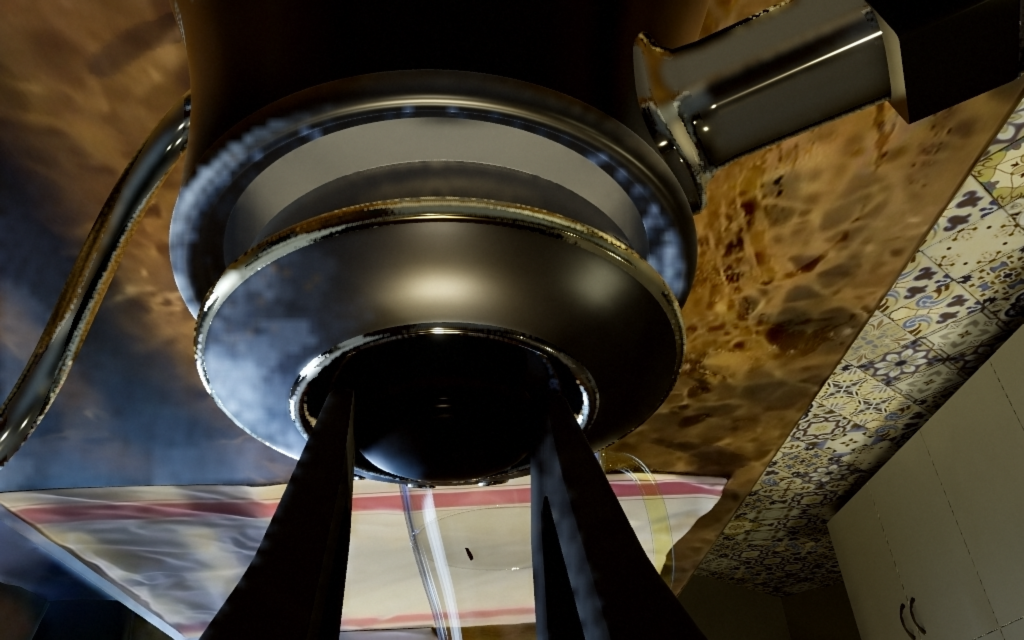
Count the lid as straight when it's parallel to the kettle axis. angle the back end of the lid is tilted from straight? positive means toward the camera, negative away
+2°
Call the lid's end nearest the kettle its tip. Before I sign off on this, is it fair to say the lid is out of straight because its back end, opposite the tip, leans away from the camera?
No
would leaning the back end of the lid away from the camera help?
yes
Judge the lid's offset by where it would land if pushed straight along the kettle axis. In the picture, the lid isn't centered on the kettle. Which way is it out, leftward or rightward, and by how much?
Rightward, 0.9 mm
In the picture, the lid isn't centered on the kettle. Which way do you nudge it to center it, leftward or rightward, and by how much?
Leftward, 0.9 mm
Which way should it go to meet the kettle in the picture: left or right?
Left
